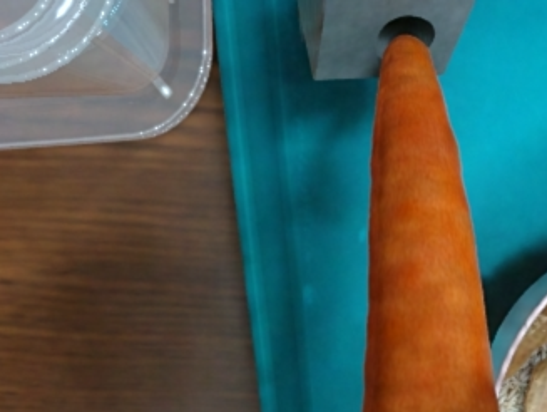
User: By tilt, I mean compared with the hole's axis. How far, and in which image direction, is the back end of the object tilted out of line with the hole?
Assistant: 9° to the left
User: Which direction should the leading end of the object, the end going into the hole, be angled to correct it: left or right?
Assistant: left
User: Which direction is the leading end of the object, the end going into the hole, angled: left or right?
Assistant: right
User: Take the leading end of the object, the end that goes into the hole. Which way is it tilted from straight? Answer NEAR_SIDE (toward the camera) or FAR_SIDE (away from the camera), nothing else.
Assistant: FAR_SIDE
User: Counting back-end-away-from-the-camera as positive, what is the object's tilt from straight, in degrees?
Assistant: -2 degrees
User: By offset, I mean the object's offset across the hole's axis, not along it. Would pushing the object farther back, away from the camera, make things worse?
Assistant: No
